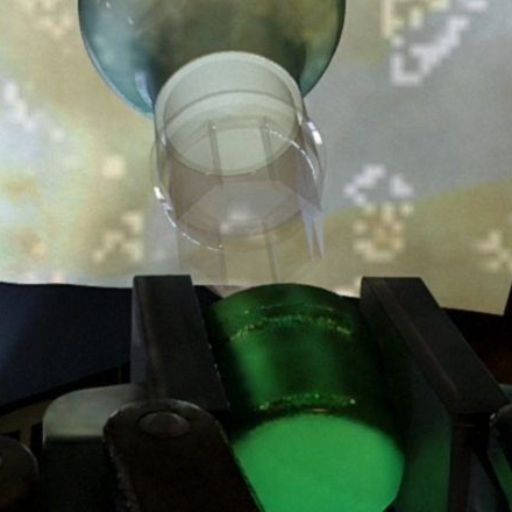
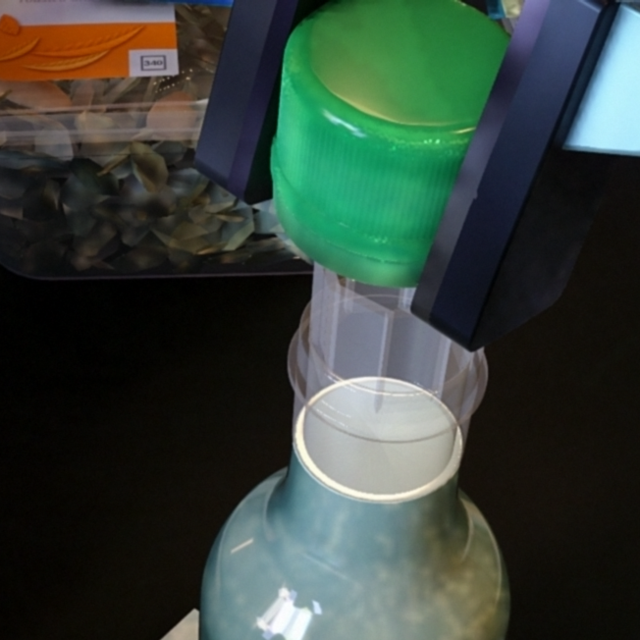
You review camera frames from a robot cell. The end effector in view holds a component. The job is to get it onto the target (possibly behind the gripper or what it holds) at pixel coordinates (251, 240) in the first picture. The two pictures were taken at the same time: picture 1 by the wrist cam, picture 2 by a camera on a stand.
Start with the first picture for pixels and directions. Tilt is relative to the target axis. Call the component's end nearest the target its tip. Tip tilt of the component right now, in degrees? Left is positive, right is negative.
+3.4°

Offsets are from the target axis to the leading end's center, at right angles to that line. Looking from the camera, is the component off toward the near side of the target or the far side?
Far side

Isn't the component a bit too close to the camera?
No

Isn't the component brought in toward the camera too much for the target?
No

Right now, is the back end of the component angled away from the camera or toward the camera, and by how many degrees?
Away from the camera, 3.7 degrees
